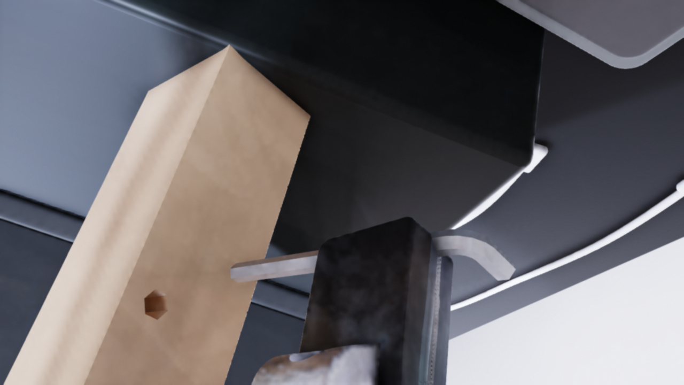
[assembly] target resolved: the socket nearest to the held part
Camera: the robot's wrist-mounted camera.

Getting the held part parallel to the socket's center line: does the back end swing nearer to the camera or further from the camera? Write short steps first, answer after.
If it were straight, the held part would be seen about 38° from end-on
It's seen about 41° from end-on
Its back end leans 41 - 38 = 3° further from the camera, so its leading end points nearer to the camera
Answer: Nearer
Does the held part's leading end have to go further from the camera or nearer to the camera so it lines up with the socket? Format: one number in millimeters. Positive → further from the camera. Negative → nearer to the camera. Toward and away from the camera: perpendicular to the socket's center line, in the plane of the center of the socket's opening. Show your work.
Leading end at (236, 272), socket at (156, 304)
Gap along the axis ≈ 32.3 mm
Pushed straight in, it lands at (160, 284)
Its miss has a component of 6.3 px further from the camera
Scale that way ≈ 3.45 px/mm
Offset = 6.3 / 3.45 = 1.8 mm
Answer: -1.8
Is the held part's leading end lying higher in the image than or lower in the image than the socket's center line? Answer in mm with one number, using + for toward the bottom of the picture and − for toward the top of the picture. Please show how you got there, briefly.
Leading end at (236, 272), socket at (156, 304)
Gap along the axis ≈ 32.3 mm
Pushed straight in, it lands at (160, 284)
Its miss has a component of 19.0 px toward the top of the picture
Scale that way ≈ 3.88 px/mm
Offset = 19.0 / 3.88 = 4.9 mm
Answer: -4.9
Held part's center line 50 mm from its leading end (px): (422, 246)
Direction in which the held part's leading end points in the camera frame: [-0.76, 0.17, 0.62]
